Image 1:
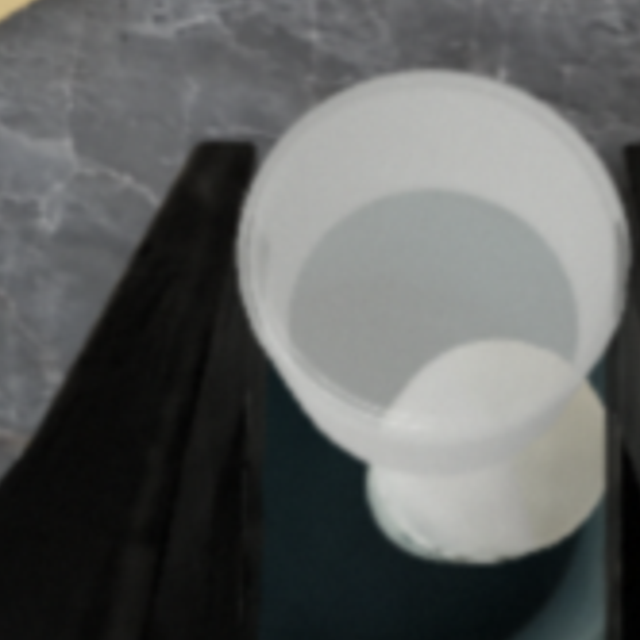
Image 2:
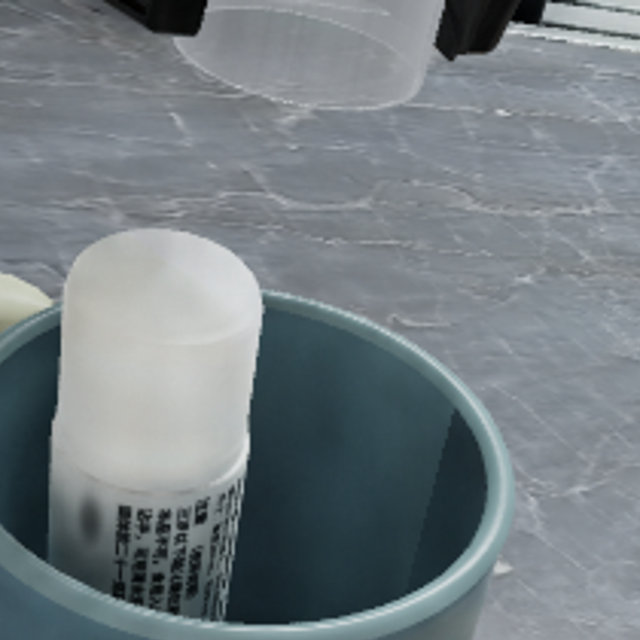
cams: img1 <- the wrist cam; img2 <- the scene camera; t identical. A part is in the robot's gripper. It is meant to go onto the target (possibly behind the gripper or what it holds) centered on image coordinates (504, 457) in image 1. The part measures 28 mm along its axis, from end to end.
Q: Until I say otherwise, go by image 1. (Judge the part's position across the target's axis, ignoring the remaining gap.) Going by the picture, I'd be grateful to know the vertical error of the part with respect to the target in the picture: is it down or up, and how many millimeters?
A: Up, 9 mm
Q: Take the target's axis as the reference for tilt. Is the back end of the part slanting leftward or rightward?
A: It slants leftward.
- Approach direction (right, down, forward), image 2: [-0.11, 0.76, 0.64]
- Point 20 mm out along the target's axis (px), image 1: (531, 438)
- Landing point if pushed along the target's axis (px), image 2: (263, 287)
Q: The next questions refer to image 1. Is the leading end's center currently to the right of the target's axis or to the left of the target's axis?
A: Left
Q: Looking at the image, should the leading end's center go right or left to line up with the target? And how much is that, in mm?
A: Right, 9 mm
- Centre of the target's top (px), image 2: (164, 254)
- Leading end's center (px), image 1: (433, 325)
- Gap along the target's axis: 27 mm
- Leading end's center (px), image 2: (297, 55)
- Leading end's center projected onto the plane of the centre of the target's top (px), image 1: (415, 371)
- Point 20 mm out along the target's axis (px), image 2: (179, 88)
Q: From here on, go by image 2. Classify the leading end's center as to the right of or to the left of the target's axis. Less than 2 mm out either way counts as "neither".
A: Right
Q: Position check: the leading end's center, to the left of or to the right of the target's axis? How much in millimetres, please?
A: Right, 12 mm
